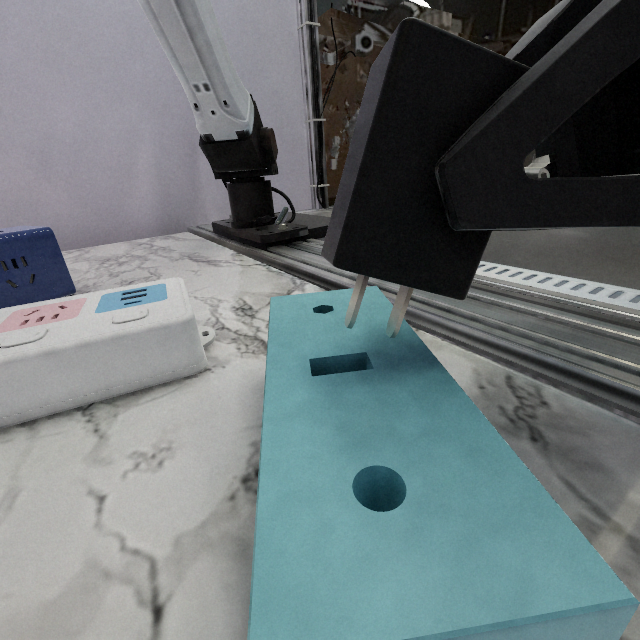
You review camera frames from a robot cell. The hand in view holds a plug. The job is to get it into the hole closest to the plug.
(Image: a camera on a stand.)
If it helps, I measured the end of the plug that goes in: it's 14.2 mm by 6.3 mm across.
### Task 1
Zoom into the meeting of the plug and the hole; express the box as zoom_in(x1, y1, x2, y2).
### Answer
zoom_in(210, 110, 560, 460)
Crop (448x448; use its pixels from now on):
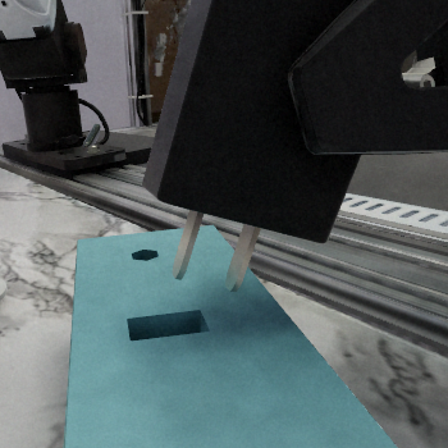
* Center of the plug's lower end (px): (203,283)
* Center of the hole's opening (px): (166,324)
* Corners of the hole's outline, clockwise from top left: (126,318), (200,309), (210,331), (130,341)
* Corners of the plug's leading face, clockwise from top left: (170,273), (229,286), (237,294), (175,280)
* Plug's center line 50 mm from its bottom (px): (282,40)
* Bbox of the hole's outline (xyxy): [126, 309, 210, 341]
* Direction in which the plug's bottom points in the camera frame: [-0.26, 0.93, 0.26]
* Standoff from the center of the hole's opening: 0.0083 m
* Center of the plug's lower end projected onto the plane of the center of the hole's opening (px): (204,316)
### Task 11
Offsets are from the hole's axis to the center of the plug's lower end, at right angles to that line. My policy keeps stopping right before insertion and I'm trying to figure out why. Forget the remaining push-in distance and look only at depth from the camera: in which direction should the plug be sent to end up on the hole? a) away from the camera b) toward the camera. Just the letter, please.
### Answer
b
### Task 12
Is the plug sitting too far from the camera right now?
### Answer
Yes
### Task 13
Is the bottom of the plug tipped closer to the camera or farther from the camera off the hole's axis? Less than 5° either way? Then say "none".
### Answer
Closer
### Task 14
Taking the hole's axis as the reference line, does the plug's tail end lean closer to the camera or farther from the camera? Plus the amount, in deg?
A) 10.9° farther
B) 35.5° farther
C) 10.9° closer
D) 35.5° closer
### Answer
A
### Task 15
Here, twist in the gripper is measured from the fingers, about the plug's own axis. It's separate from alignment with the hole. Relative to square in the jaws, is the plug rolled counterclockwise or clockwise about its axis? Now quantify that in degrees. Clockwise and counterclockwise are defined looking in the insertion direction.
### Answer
Counterclockwise, 1.0°
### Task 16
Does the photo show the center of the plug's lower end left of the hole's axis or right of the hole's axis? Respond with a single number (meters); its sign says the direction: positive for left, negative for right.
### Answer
-0.0084
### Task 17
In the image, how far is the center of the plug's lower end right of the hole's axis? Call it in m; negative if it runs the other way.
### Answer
0.0084
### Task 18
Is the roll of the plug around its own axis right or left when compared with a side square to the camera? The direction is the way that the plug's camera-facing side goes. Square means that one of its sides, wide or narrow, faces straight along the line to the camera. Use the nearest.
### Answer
Right
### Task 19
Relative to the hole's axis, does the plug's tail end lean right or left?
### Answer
Right
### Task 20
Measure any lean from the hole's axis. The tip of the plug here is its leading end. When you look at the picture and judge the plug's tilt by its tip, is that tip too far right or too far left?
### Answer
The tip is too far left.
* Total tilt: 21.4°
